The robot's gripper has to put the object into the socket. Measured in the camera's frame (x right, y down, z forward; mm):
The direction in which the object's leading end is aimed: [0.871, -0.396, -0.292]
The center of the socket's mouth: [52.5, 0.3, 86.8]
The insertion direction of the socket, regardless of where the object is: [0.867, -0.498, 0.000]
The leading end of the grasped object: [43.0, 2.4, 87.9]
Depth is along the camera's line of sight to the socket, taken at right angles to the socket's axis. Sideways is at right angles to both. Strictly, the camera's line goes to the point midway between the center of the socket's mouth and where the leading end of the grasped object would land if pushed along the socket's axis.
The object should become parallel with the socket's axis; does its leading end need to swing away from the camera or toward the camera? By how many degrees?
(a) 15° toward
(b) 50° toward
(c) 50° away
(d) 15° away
d
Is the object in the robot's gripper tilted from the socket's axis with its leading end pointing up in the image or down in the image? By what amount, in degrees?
10° down
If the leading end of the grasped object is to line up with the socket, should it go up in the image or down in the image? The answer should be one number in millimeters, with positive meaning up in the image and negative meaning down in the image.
-3.1
